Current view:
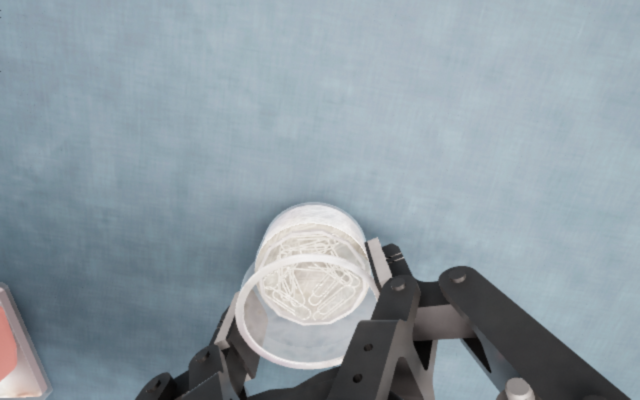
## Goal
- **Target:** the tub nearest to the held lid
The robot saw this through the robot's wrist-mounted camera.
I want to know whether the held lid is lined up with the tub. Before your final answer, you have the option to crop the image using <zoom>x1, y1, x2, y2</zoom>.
<zoom>200, 160, 420, 380</zoom>
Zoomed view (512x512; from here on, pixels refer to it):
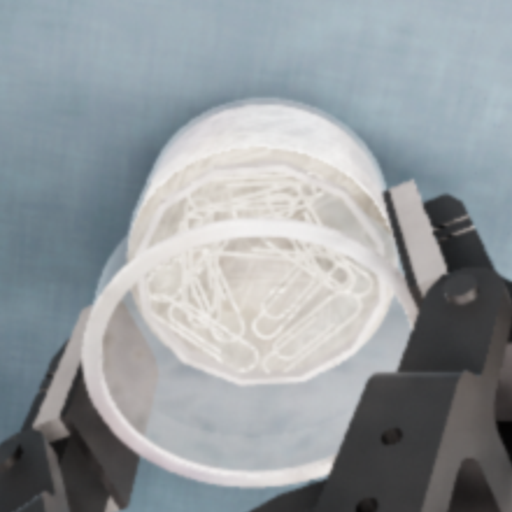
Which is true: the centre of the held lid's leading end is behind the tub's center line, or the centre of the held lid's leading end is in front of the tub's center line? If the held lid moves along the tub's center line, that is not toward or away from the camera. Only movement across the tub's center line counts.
In front
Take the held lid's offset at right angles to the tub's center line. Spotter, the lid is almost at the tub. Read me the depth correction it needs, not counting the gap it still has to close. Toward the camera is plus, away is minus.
-3.3 mm
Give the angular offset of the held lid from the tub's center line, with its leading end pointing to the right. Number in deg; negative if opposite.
-4.2
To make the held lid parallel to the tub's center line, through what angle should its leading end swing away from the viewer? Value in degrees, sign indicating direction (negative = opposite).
5.9
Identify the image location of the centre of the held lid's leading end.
(257, 320)
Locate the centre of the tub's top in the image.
(260, 281)
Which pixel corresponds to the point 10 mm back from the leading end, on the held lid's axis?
(258, 359)
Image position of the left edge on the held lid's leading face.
(94, 315)
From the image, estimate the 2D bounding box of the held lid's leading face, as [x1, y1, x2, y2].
[95, 181, 417, 436]
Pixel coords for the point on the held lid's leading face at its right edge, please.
(416, 325)
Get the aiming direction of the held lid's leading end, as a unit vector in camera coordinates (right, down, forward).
[-0.04, -0.42, 0.91]
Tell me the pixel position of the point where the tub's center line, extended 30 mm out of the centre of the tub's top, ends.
(253, 375)
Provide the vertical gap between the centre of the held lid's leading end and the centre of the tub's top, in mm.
18.4
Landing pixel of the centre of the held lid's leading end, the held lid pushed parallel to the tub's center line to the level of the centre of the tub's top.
(262, 268)
